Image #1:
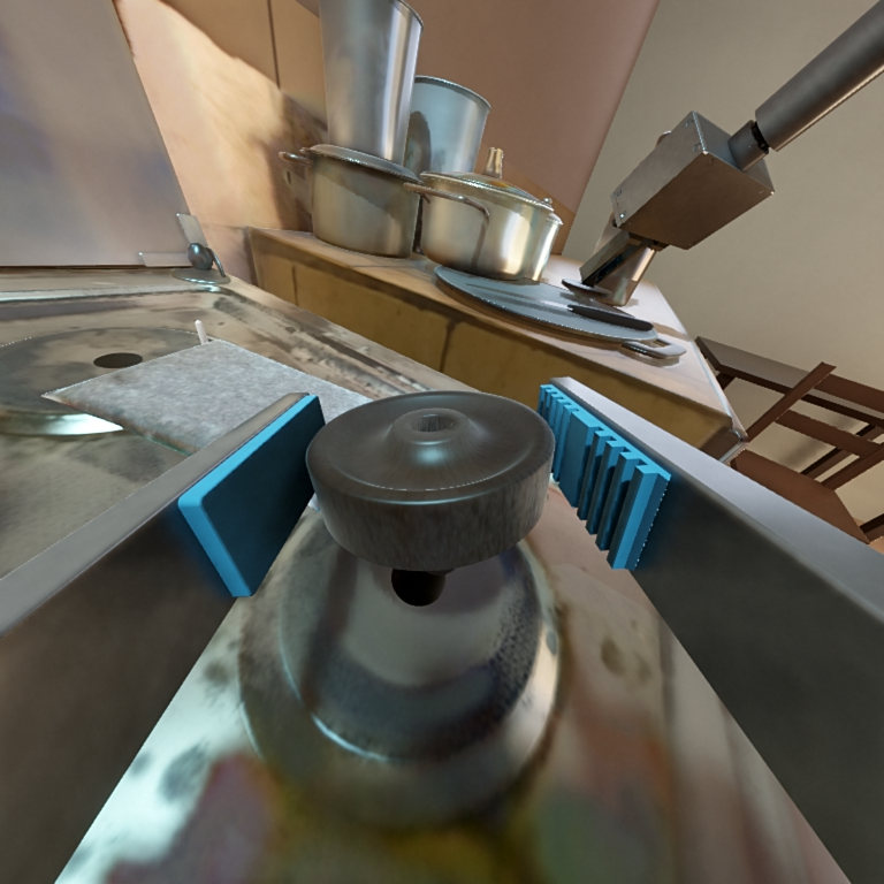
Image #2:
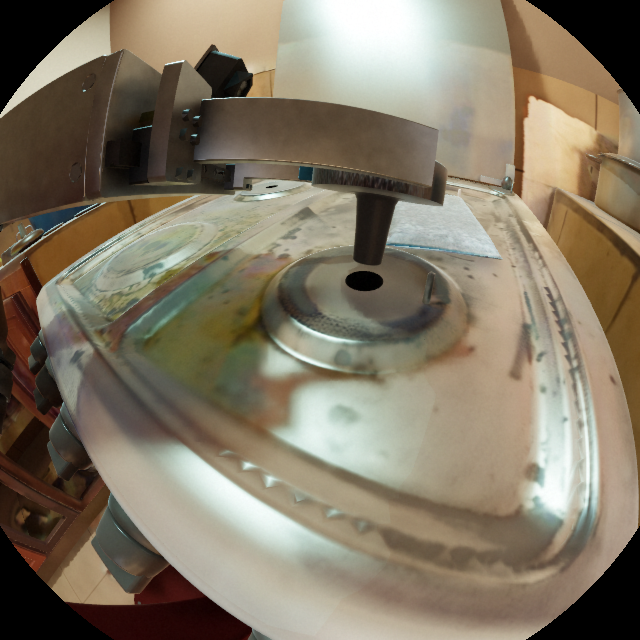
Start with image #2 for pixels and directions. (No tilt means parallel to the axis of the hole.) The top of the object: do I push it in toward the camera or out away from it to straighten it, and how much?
In toward the camera, 16.4 degrees
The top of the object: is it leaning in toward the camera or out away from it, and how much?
Out away from the camera, 16.4 degrees
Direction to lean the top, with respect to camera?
Toward the camera.
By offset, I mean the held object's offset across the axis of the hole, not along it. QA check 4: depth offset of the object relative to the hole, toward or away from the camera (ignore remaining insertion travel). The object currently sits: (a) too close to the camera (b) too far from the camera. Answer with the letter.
a
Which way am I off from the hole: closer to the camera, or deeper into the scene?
Closer to the camera.
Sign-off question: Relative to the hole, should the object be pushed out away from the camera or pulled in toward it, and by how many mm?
Out away from the camera, 5.3 mm
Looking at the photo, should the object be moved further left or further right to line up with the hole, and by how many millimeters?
Further left, 1.3 mm
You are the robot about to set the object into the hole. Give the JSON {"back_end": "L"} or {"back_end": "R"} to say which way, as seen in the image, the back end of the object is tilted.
{"back_end": "R"}
